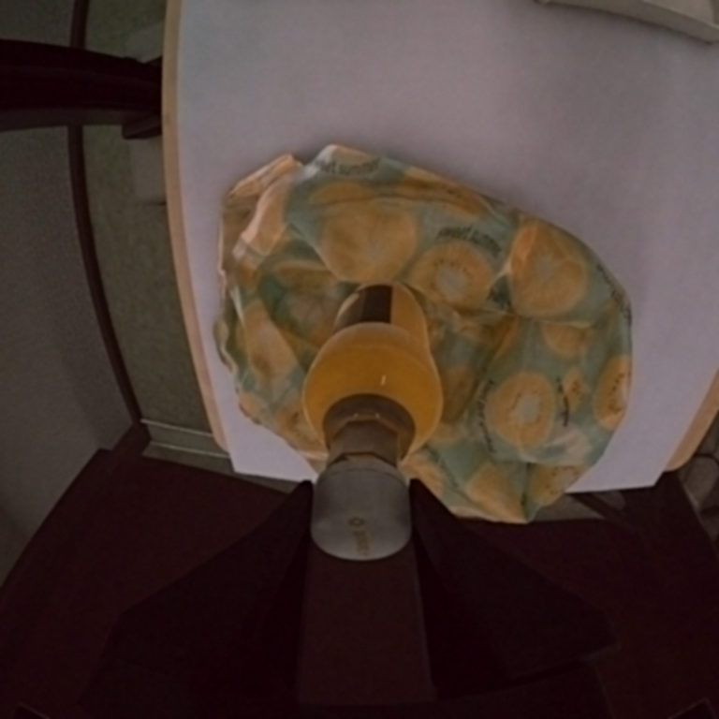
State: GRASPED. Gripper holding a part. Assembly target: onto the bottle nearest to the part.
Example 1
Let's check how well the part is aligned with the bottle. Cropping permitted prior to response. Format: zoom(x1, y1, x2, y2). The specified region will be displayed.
zoom(280, 450, 420, 590)
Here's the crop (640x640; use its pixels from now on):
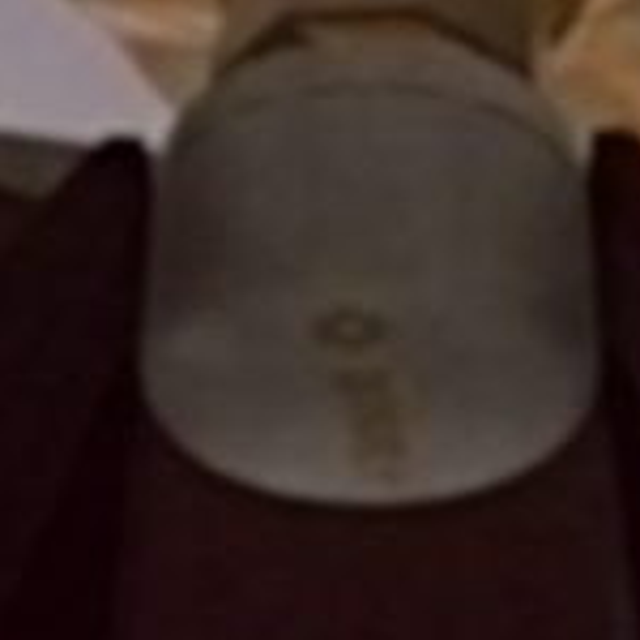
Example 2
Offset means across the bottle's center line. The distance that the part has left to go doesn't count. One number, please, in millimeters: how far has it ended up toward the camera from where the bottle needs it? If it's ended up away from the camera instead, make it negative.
-2 mm
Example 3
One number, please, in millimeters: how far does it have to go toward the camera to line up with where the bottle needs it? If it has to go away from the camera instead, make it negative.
+2 mm
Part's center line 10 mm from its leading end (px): x=370, y=293
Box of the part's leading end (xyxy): [157, 38, 585, 299]
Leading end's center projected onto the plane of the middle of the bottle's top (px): x=377, y=137
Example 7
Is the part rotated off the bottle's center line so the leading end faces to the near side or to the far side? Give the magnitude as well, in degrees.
1° to the near side
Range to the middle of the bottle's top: 12.4 cm
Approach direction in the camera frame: [0.10, -0.50, 0.86]
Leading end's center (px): x=371, y=181
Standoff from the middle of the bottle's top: 4 mm
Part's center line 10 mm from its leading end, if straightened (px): x=357, y=291
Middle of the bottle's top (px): x=378, y=122
